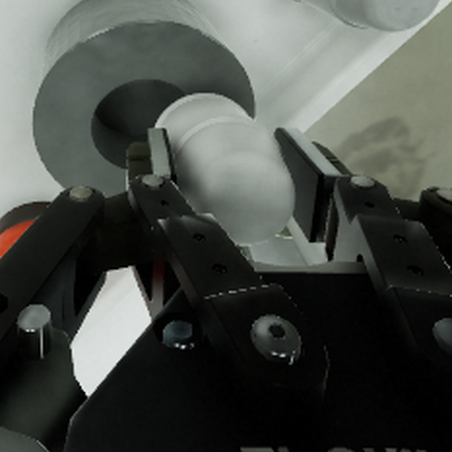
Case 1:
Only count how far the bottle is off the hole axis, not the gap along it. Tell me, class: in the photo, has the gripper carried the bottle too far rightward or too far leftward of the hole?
It has carried it too far rightward.
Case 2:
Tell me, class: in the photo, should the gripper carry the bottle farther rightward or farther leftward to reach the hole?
It should carry it farther leftward.
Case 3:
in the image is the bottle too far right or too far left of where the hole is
too far right
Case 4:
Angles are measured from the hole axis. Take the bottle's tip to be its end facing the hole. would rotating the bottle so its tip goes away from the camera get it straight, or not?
no
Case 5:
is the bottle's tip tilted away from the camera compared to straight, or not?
yes
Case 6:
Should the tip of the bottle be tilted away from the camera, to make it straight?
No
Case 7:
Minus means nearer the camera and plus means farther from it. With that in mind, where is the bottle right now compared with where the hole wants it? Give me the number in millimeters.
+8.8 mm
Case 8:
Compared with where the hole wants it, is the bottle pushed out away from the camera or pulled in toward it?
Pushed out
